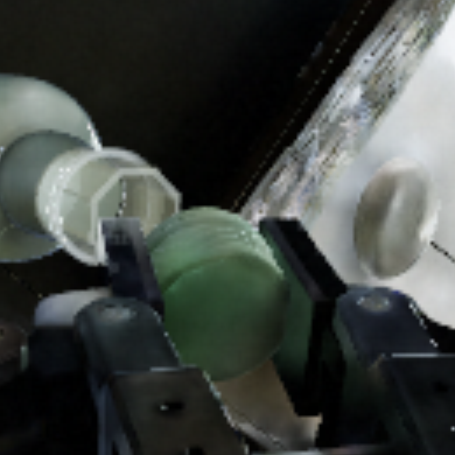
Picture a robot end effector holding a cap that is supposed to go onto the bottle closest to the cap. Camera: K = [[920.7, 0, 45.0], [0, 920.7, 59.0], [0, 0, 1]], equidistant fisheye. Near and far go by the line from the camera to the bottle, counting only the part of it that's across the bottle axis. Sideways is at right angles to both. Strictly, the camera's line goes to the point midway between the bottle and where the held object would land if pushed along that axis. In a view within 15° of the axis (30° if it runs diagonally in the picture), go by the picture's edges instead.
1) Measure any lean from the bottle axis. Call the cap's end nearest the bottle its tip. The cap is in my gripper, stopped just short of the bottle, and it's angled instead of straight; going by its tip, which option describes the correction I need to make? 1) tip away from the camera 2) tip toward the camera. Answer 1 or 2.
2
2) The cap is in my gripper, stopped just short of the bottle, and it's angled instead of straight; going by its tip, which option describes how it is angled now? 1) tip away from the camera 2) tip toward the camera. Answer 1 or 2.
1
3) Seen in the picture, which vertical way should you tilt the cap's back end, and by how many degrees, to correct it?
Up, 19°
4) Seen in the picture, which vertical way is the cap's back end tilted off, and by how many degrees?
Down, 19°
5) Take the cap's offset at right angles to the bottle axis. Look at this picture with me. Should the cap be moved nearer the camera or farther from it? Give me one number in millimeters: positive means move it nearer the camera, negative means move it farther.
+9.7 mm
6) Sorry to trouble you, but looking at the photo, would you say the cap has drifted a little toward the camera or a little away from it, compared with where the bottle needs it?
away
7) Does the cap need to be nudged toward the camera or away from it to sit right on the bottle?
Toward it
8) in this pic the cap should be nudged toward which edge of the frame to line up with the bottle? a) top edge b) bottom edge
a
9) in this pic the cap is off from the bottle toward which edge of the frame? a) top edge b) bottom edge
b
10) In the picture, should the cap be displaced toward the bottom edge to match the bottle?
No
